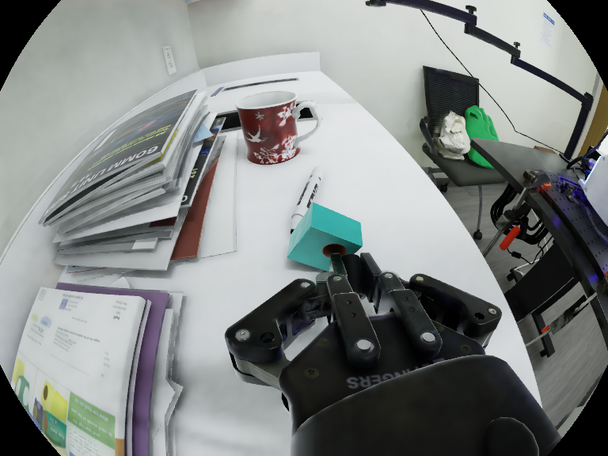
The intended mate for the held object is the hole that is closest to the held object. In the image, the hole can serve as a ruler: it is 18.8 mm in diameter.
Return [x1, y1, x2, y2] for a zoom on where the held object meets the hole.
[310, 220, 410, 320]
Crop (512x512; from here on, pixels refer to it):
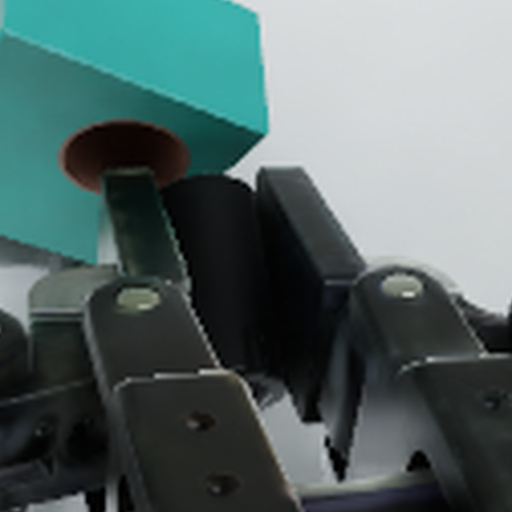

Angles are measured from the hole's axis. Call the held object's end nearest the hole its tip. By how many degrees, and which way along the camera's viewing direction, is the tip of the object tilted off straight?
5° toward the camera

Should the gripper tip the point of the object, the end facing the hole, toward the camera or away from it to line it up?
Away from it

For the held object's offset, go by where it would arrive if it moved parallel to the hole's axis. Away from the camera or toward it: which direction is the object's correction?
Toward the camera.

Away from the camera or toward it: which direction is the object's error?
Away from the camera.

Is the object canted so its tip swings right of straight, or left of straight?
Left

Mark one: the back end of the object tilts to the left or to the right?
right
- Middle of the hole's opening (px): x=124, y=160
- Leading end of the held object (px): x=201, y=200
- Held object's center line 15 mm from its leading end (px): x=212, y=289
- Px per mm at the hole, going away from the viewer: 3.9
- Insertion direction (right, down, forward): [0.09, -0.74, 0.67]
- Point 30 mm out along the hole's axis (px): x=121, y=332
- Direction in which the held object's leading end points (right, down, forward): [-0.01, -0.78, 0.62]
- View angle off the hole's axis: 53 deg
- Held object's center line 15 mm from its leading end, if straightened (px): x=204, y=285
